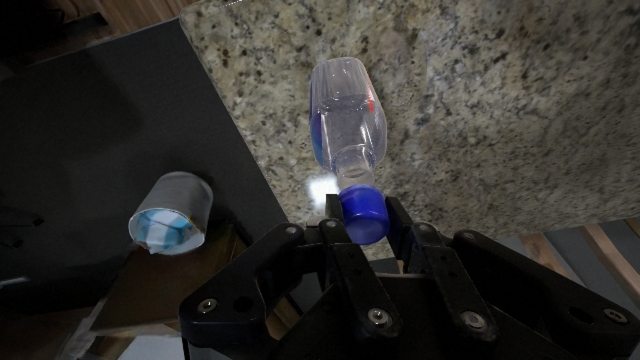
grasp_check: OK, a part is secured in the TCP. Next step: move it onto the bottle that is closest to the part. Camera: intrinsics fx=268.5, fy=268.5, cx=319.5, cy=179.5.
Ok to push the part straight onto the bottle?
No. Move the part 2.4 mm to the near side. Then guide it straight on.
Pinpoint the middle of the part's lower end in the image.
(359, 202)
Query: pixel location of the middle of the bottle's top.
(356, 181)
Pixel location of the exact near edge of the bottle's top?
(353, 167)
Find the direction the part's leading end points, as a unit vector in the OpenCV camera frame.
[0.00, -0.64, 0.77]
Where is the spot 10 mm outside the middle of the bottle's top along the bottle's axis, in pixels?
(358, 191)
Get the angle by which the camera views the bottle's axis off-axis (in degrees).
41.7°
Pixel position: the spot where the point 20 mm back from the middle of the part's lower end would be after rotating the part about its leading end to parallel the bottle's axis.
(363, 227)
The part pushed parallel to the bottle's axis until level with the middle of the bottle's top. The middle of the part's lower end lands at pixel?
(356, 184)
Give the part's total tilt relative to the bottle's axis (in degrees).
1.0°
